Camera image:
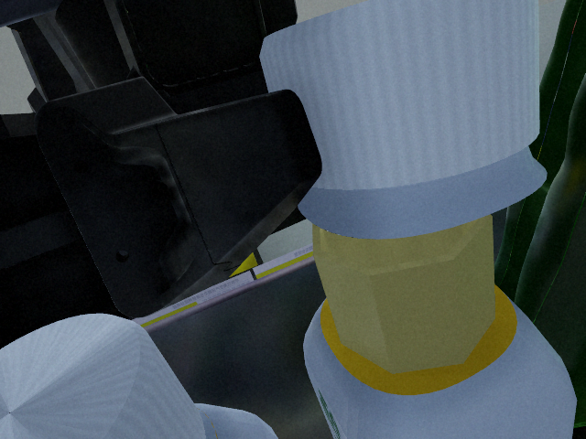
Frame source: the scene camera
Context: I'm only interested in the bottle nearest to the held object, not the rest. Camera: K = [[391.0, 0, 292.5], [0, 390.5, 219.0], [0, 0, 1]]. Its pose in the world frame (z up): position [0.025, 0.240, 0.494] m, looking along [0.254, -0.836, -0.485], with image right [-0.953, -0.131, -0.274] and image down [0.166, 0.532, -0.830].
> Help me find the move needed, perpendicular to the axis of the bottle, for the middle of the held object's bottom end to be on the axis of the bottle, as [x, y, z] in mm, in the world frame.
[3.4, -1.0, 0.0]

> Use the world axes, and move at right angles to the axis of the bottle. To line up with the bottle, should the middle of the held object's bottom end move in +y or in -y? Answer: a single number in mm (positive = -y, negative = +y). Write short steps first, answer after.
Move right ≈ -3.4 mm, along [-1.00, 0.02, 0.00]
Move away from the camera ≈ 0.9 mm, along [-0.02, -1.00, 0.00]
y: -3.4 × 0.02 + 0.9 × -1.0 = -1.0 mm
=> 1.0

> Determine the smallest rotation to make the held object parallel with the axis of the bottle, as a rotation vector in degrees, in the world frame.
[-8, 1, 0]

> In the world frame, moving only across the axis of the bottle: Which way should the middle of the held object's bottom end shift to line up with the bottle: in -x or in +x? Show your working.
Move right ≈ -3.4 mm, along [-1.00, 0.02, 0.00]
Move away from the camera ≈ 0.9 mm, along [-0.02, -1.00, 0.00]
x: -3.4 × -1.0 + 0.9 × -0.02 = 3.4 mm
=> +x

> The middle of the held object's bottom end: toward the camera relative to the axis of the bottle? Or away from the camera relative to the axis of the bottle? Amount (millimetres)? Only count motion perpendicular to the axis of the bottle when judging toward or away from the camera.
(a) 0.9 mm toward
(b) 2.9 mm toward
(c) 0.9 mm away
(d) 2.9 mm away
a

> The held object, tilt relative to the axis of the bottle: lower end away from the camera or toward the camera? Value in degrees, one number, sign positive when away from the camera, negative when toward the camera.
-8

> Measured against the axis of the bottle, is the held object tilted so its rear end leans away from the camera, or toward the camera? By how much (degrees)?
Away, 8 degrees

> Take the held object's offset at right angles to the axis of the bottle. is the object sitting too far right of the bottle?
yes

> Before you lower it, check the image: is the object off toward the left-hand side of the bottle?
No
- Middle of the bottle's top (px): [392, 216]
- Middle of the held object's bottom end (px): [407, 183]
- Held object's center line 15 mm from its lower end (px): [394, 89]
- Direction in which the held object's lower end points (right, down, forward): [0.24, 0.90, 0.37]
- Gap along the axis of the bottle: 6.6 mm
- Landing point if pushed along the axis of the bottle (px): [412, 216]
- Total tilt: 8 degrees
